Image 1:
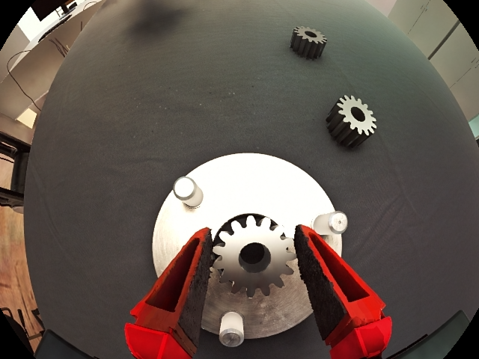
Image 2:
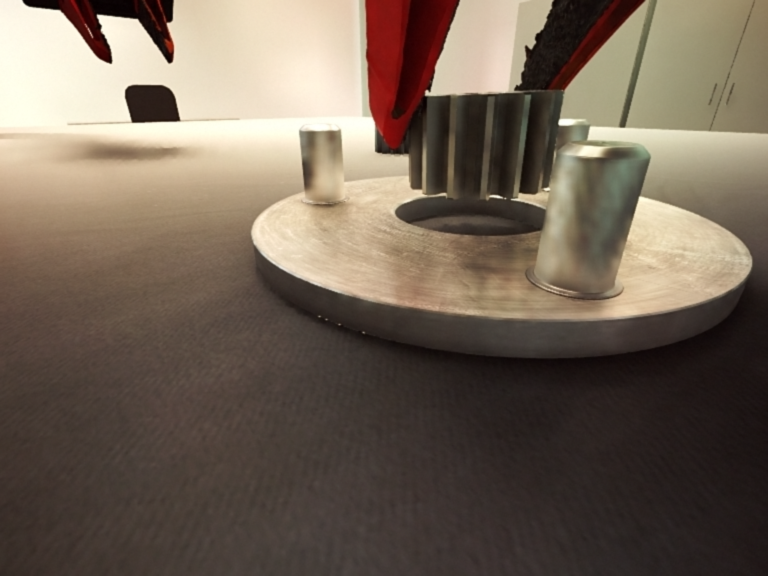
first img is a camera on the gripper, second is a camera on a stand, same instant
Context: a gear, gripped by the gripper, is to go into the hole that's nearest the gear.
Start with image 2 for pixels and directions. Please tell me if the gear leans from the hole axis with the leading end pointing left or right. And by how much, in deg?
right, 1°

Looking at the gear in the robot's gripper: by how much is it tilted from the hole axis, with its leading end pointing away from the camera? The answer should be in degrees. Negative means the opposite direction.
2

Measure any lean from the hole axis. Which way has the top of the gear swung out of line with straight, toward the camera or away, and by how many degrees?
Toward the camera, 2°
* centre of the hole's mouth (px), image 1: (250, 250)
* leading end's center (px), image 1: (252, 252)
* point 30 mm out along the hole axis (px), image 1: (255, 256)
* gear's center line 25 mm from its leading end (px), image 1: (254, 258)
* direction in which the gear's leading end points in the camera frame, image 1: [0.02, 0.27, 0.96]
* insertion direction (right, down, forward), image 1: [-0.02, 0.27, 0.96]
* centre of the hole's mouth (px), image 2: (472, 210)
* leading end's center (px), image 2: (476, 183)
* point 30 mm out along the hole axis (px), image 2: (482, 108)
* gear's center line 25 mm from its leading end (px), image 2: (482, 94)
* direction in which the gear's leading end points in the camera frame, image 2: [0.04, 0.89, 0.46]
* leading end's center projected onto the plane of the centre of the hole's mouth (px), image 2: (473, 210)
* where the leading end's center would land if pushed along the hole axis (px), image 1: (251, 250)

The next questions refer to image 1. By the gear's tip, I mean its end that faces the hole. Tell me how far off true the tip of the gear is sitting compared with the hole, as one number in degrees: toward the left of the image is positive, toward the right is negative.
-2°

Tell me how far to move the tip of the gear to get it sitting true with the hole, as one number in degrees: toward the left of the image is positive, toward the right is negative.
2°
